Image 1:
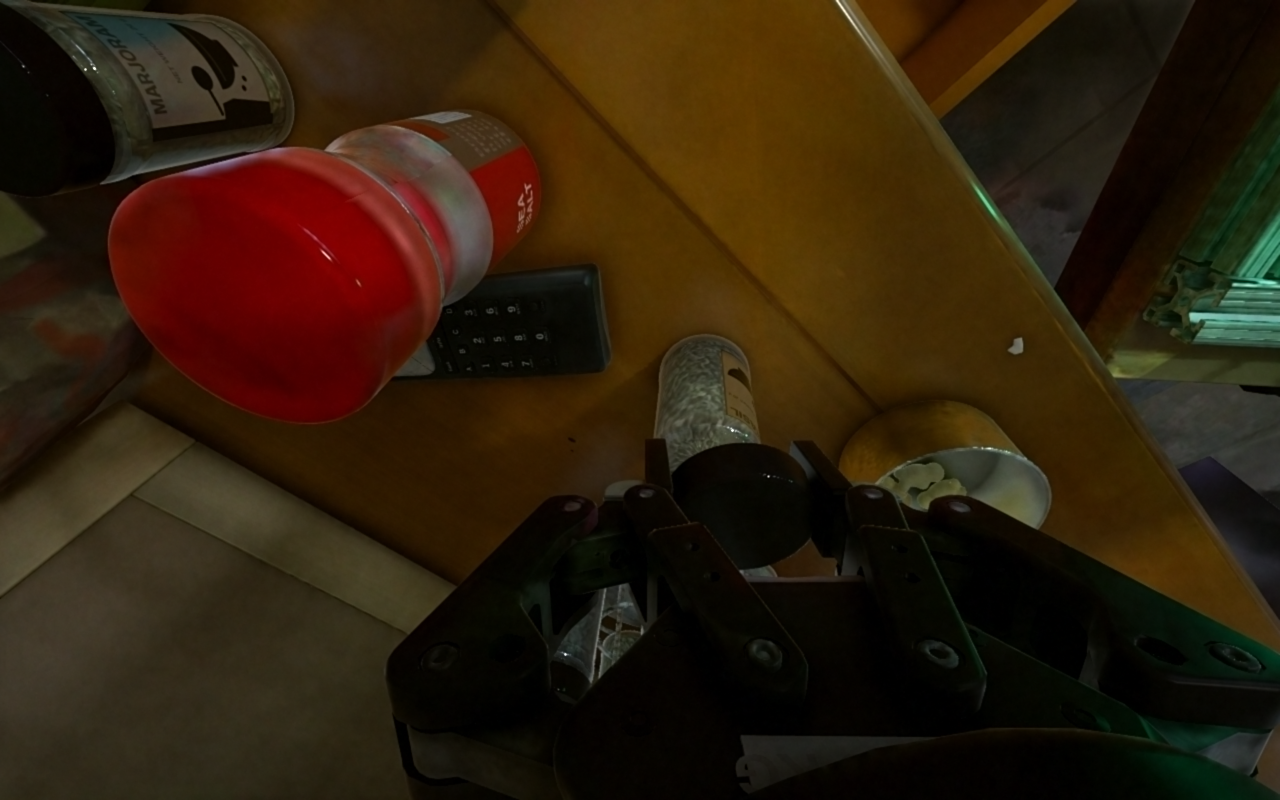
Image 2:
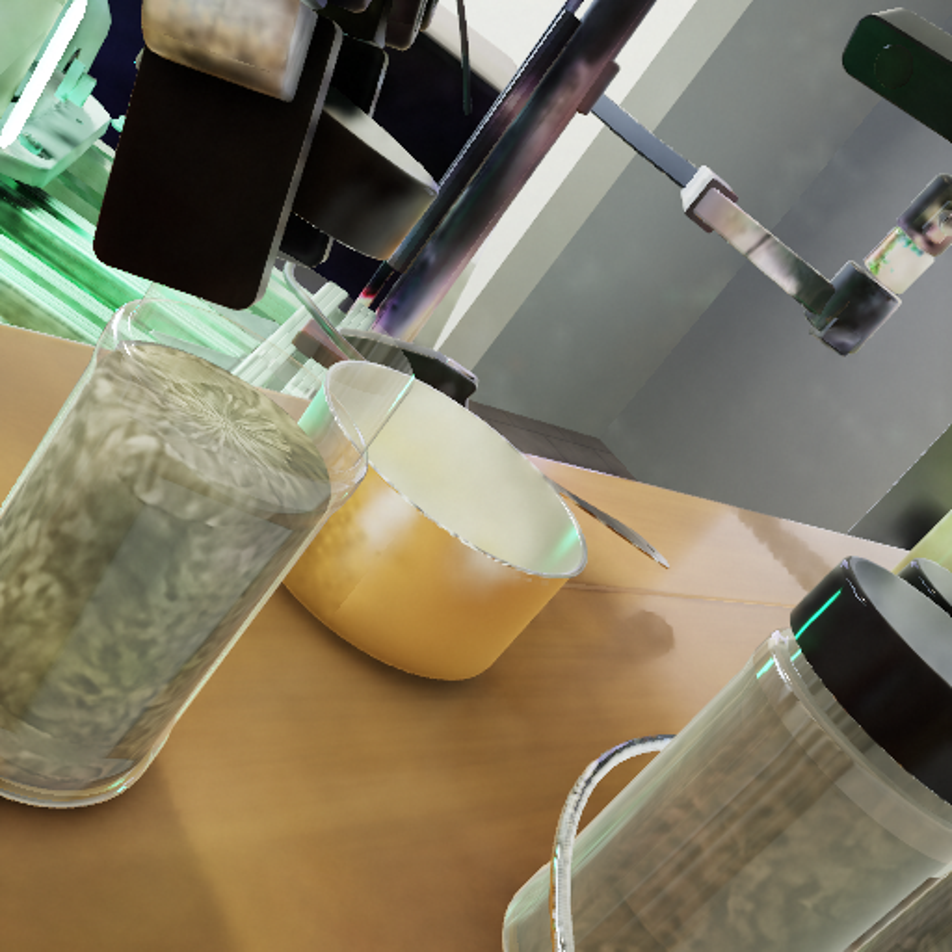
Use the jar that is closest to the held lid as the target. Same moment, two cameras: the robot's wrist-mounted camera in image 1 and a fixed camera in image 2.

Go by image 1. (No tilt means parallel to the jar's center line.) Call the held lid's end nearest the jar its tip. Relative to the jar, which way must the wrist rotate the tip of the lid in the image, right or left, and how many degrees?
Right, 4 degrees
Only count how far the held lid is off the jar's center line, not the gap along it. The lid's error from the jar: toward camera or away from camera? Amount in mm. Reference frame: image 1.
Toward camera, 15.4 mm.
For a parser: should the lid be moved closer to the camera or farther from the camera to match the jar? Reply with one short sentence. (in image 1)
It should be moved farther from the camera.
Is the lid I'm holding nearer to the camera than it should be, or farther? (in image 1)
It's nearer than it should be.
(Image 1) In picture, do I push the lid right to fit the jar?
No
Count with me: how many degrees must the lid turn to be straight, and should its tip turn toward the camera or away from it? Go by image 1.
4 degrees, away from the camera.
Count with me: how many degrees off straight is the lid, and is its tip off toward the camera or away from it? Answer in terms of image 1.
4 degrees, toward the camera.
